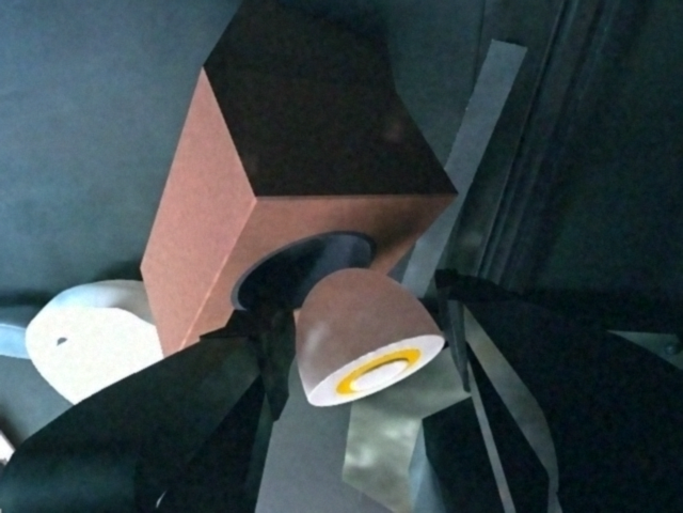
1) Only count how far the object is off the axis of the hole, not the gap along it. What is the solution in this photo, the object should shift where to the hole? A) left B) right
A

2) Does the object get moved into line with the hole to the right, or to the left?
left

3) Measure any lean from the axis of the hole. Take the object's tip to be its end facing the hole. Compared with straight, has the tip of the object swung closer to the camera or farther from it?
farther

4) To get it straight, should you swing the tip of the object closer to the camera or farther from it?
closer
